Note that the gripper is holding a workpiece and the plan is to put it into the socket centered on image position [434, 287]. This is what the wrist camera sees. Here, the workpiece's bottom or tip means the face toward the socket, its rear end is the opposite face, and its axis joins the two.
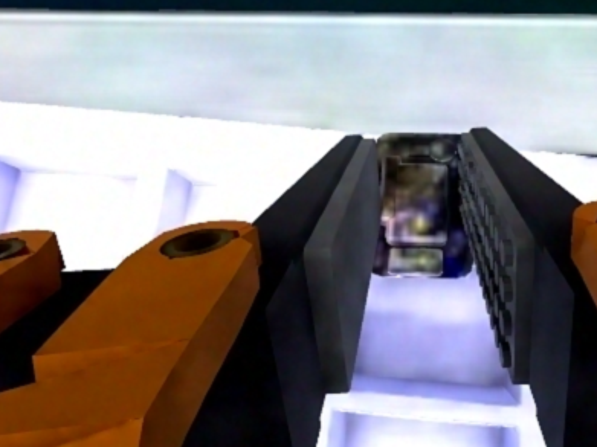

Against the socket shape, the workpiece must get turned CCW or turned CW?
CW

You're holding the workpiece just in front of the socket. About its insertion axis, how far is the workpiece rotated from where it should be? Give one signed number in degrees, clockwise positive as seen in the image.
-3.0°

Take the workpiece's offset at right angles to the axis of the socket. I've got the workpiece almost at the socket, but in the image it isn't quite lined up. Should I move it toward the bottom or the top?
bottom

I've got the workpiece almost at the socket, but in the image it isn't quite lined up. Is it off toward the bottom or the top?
top

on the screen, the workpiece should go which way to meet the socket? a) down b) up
a

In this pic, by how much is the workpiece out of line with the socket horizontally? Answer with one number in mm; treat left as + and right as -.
+3.2 mm

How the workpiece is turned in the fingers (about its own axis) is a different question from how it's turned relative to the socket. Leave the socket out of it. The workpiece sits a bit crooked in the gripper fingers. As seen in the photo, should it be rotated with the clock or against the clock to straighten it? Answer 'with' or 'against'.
against

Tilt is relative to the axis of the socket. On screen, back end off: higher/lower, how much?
Higher, 8.8°

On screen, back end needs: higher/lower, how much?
Lower, 8.8°
